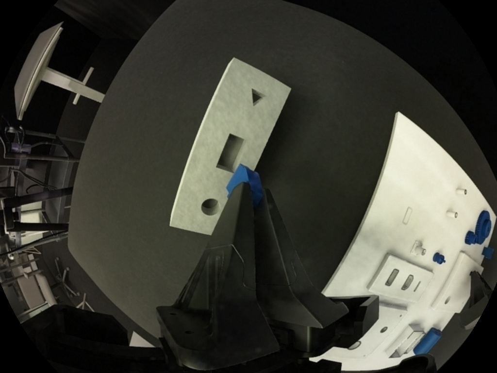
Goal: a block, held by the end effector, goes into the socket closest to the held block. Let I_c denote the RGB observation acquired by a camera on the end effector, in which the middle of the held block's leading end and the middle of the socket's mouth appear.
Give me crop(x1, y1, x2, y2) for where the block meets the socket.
crop(170, 100, 280, 210)
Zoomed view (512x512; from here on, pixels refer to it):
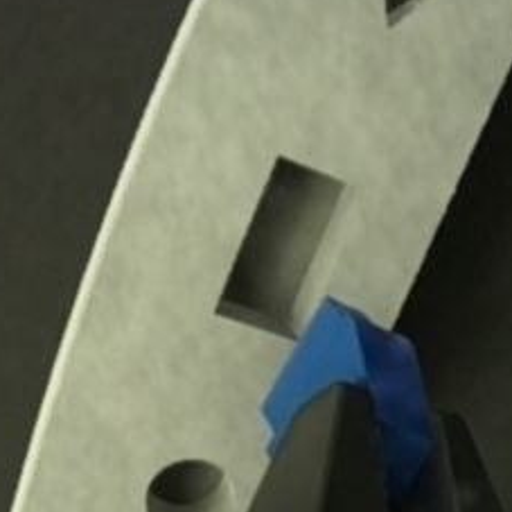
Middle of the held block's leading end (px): [311, 361]
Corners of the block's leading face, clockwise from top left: [325, 295], [364, 313], [299, 422], [259, 408]
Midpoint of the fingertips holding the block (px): [365, 408]
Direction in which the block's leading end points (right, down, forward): [-0.37, -0.49, 0.79]
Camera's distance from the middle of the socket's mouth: 13.4 cm
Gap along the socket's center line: 23.4 mm
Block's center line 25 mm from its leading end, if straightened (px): [365, 441]
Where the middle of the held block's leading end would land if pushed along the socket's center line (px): [277, 310]

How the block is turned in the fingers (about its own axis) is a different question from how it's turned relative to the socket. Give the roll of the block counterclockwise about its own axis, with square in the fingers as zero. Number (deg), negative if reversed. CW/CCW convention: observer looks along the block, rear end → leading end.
-5

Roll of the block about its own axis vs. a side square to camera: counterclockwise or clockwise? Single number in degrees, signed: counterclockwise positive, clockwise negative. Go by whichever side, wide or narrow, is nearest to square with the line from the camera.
28

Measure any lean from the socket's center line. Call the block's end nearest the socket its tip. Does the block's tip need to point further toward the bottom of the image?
Yes

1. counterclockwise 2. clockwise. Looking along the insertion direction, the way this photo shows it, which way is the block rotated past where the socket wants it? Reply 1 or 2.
2

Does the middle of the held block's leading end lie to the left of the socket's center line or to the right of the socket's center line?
Left

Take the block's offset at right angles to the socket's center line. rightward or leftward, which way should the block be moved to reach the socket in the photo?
rightward

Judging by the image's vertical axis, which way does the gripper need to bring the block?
Up
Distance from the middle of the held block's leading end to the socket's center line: 9.6 mm
